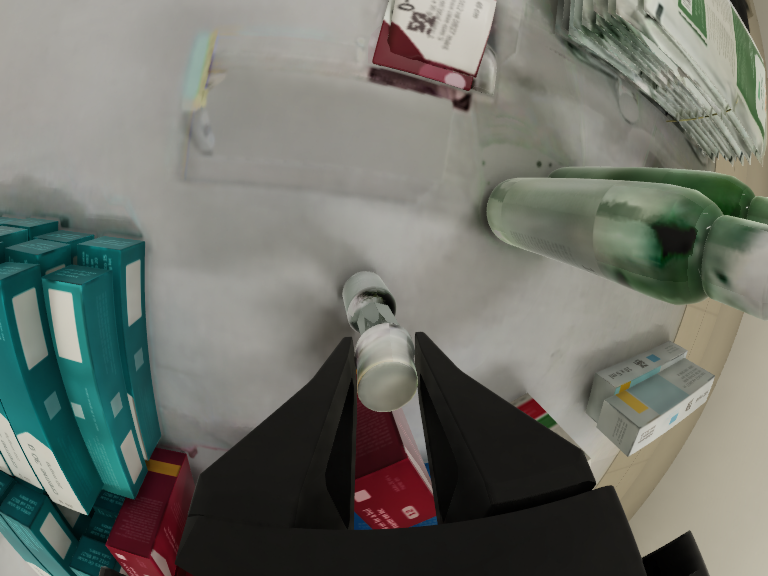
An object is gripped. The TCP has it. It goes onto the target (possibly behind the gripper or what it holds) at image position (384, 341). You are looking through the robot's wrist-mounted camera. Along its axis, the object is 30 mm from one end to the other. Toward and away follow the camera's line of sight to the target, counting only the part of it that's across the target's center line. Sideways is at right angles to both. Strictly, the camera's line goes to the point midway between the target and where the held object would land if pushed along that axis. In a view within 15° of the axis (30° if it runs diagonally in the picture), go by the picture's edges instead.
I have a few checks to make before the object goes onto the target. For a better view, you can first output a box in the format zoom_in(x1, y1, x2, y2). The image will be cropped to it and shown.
zoom_in(310, 270, 460, 420)
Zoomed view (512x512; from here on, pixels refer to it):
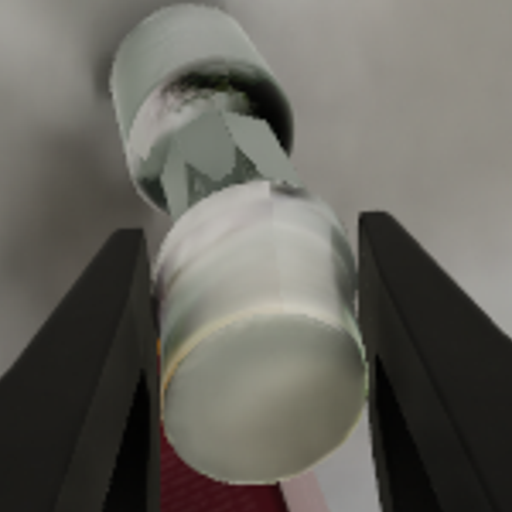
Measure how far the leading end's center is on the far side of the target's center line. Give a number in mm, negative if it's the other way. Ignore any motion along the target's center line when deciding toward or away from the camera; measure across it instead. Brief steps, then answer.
Leading end at (251, 269), target at (255, 242)
Gap along the axis ≈ 10.0 mm
Pushed straight on, it lands at (235, 231)
Its miss has a component of 17.8 px closer to the camera
Scale that way ≈ 7.55 px/mm
Offset = 17.8 / 7.55 = 2.4 mm
So: -2.4
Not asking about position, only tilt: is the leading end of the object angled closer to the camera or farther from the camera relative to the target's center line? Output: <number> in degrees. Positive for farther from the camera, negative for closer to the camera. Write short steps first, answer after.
If it were straight, the object would be seen about 29° from end-on
It's seen about 23° from end-on
Its rear end leans 29 - 23 = 6° closer to the camera, so its leading end points farther from the camera
So: +6
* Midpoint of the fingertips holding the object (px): (253, 264)
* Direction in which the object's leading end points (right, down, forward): [-0.04, -0.22, 0.97]
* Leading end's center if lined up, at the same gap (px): (272, 280)
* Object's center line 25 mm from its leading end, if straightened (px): (302, 391)
